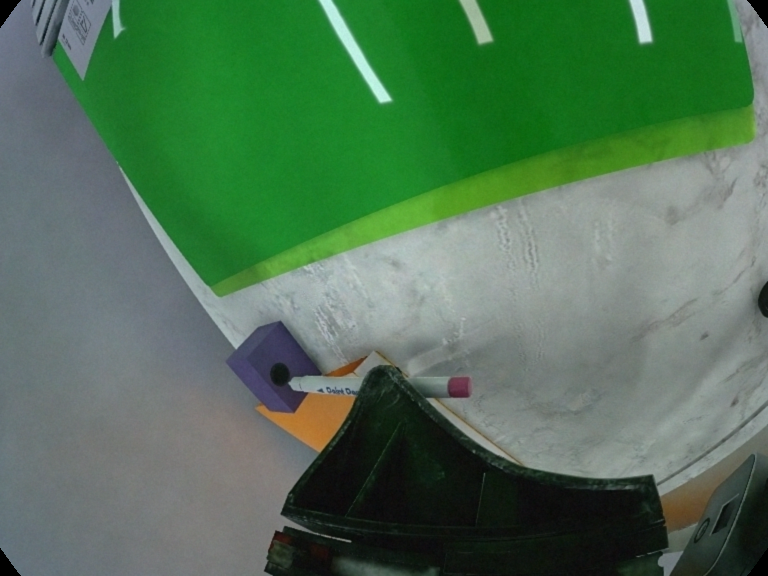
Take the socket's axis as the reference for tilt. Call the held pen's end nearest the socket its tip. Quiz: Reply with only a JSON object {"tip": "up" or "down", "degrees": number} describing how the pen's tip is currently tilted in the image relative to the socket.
{"tip": "up", "degrees": 4.4}

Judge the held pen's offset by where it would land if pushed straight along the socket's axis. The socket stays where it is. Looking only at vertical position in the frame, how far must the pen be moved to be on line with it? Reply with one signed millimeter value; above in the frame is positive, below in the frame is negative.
+5.6 mm

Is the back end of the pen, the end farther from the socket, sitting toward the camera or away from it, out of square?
Away from it

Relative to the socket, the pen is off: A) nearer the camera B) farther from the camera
A
